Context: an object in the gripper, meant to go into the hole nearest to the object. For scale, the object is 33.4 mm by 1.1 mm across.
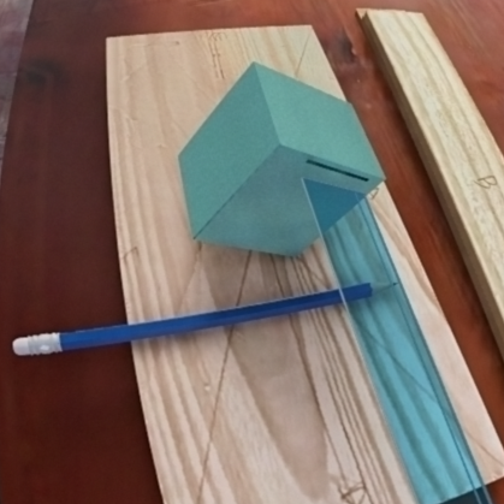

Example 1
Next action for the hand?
Turn the object 2° clockwise, as seen from its back end. Move the object 3.9 mm right and 2.3 mm to the near side. Then slide it straight in.

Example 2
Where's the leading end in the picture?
(334,185)

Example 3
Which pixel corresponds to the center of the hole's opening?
(339,171)

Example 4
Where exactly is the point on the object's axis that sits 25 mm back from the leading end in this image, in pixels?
(354,239)

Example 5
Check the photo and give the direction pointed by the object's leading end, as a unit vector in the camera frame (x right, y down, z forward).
[-0.31, -0.77, 0.56]

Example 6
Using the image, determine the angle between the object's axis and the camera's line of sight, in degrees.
56

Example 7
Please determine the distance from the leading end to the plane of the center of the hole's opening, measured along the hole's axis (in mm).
3.8

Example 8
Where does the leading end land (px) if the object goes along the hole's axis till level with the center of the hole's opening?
(331,177)

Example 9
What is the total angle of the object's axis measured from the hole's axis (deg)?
1
